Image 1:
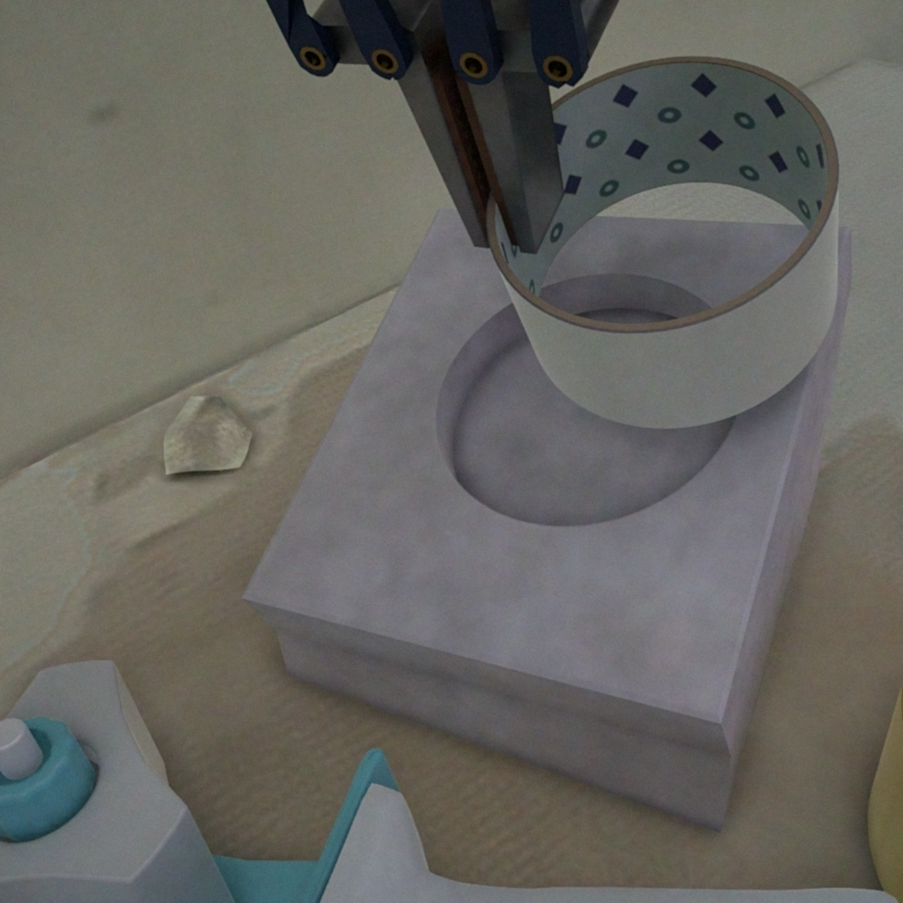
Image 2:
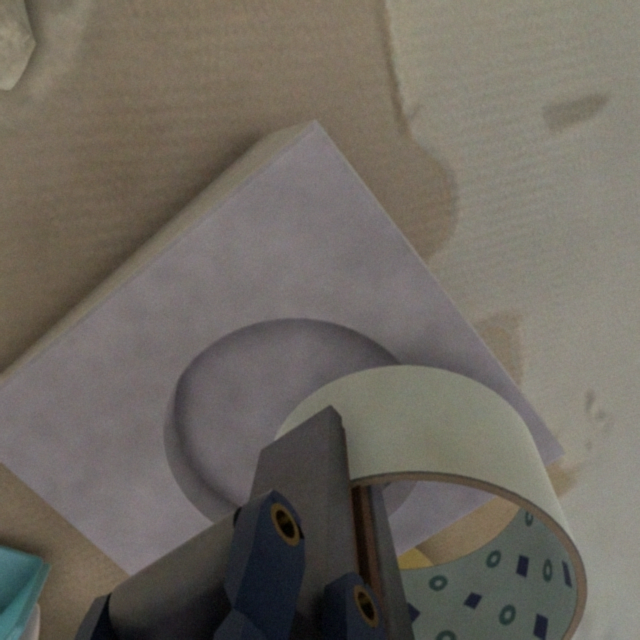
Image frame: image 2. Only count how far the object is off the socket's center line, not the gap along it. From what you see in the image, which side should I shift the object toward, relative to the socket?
The left
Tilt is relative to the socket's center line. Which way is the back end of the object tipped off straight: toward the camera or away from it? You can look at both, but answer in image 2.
The back end is tipped away from the camera.
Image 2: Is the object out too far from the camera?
Yes
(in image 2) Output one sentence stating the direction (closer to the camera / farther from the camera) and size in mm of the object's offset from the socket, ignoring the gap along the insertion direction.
The object is 5 mm farther from the camera.
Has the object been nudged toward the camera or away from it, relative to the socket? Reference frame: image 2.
Away from it
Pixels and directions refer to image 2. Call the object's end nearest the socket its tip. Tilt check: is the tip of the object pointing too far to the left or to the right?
right
